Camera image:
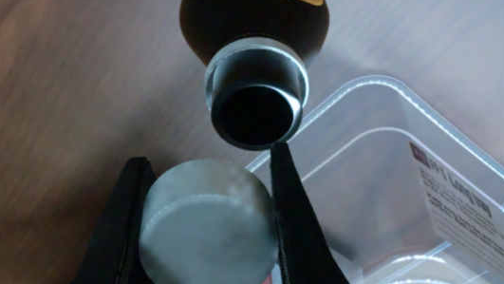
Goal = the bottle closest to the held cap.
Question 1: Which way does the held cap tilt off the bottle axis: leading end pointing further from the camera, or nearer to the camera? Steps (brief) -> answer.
If it were straight, the held cap would be seen about 46° from end-on
It's seen about 36° from end-on
Its rear end leans 46 - 36 = 10° nearer to the camera, so its leading end points further from the camera
Answer: further
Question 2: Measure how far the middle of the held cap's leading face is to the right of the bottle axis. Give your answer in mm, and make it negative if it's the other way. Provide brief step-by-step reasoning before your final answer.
Leading end at [208, 214], bottle at [256, 116]
Gap along the axis ≈ 29.1 mm
Pushed straight on, it lands at [214, 138]
Its miss has a component of 41.8 px to the left
Scale that way ≈ 3.67 px/mm
Offset = 41.8 / 3.67 = 11.4 mm
Answer: -11.4
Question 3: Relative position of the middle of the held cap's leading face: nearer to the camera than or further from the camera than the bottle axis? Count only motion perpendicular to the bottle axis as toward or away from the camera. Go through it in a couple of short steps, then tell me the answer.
Leading end at [208, 214], bottle at [256, 116]
Gap along the axis ≈ 29.1 mm
Pushed straight on, it lands at [214, 138]
Its miss has a component of 22.6 px further from the camera
Scale that way ≈ 2.93 px/mm
Offset = 22.6 / 2.93 = 7.7 mm
Answer: further
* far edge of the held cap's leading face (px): [208, 266]
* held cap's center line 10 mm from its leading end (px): [208, 242]
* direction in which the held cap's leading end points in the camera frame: [0.01, -0.43, 0.90]
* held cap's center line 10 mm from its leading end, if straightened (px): [205, 248]
